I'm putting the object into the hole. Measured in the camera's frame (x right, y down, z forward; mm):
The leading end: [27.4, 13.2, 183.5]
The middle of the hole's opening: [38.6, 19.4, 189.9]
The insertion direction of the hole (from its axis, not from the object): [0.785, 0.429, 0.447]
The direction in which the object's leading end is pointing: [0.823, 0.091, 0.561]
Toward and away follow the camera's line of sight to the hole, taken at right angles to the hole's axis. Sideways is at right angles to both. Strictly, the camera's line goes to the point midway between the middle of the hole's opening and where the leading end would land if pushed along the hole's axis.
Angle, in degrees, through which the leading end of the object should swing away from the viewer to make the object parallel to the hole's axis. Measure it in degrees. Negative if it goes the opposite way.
-9.8
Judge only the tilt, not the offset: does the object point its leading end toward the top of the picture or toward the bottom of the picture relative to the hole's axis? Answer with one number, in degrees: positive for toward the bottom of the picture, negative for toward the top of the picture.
-18.2
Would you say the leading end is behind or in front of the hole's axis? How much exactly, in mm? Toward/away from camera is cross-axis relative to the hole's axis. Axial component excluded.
0 mm
